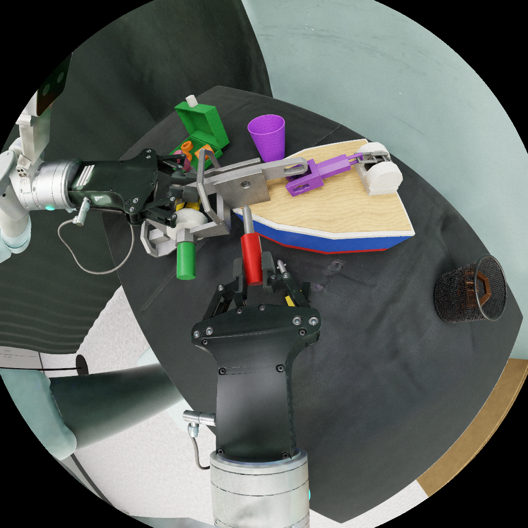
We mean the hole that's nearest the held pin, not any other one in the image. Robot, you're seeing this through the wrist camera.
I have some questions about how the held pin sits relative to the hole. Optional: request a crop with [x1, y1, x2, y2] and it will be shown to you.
[180, 160, 280, 260]
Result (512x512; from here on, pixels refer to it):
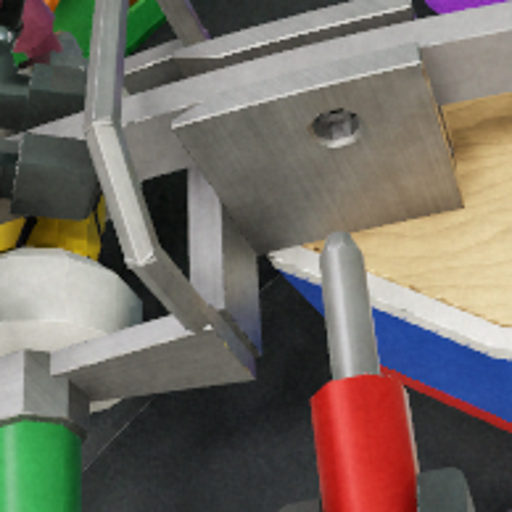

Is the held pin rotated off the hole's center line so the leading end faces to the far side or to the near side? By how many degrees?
1° to the near side

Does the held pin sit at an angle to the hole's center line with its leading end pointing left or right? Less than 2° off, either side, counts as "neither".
neither

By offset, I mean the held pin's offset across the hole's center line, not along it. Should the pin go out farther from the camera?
No

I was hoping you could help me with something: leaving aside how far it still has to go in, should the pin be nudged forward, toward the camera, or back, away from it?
forward

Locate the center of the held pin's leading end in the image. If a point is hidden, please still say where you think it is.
(338, 236)

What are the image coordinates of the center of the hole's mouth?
(336, 128)

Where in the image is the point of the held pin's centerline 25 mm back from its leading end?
(353, 352)

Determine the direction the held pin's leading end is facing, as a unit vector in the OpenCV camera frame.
[-0.14, -0.95, 0.27]

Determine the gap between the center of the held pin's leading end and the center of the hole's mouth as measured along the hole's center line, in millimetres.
25.0

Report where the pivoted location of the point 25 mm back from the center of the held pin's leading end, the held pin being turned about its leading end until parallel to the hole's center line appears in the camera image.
(350, 351)

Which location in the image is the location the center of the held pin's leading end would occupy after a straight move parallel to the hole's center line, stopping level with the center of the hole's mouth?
(329, 136)
